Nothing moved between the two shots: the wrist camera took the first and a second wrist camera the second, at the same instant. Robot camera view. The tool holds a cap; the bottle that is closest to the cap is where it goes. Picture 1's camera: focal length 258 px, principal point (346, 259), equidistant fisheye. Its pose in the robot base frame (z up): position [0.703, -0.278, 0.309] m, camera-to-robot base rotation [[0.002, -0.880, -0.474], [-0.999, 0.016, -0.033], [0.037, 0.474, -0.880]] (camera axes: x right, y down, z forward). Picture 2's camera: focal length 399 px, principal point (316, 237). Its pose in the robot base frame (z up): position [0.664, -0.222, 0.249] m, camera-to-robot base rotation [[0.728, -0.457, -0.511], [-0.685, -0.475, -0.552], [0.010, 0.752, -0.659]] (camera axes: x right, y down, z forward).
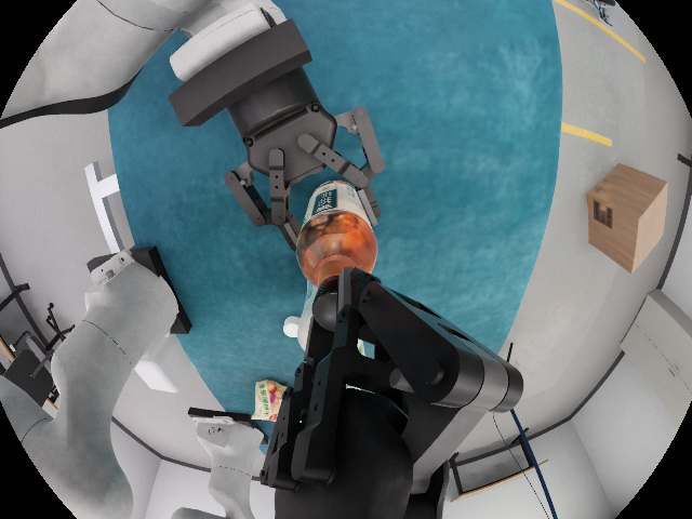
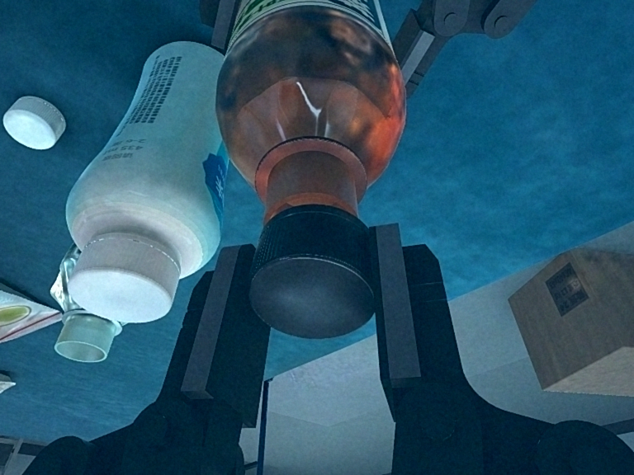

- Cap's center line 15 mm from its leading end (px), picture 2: (312, 295)
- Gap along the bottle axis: 6 mm
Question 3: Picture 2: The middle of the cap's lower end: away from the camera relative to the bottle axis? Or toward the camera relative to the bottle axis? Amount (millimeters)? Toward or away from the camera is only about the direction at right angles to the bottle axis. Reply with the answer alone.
Away, 2 mm
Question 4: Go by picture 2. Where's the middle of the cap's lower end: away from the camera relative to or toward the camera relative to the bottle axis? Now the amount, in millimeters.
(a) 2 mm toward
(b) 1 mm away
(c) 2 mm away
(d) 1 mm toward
c
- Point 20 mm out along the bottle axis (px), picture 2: (311, 292)
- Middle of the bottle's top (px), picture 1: (337, 290)
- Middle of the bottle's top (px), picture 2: (311, 228)
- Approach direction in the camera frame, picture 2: [-0.01, -0.75, 0.66]
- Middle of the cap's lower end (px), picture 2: (316, 250)
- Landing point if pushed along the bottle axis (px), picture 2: (316, 233)
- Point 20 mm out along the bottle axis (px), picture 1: (337, 310)
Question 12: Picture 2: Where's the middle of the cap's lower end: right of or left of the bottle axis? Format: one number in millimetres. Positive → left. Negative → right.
-1
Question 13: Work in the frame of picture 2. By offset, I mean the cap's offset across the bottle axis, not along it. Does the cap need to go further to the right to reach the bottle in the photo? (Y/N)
N
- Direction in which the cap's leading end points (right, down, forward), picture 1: [0.11, -0.45, 0.89]
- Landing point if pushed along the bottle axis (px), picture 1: (341, 290)
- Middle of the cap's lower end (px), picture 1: (341, 296)
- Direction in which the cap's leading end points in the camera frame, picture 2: [0.07, -0.66, 0.75]
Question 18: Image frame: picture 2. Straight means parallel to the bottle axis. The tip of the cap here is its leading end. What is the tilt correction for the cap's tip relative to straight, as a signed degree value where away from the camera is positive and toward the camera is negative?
-7.4°
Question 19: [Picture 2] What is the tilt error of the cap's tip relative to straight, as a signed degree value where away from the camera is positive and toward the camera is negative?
+7.4°
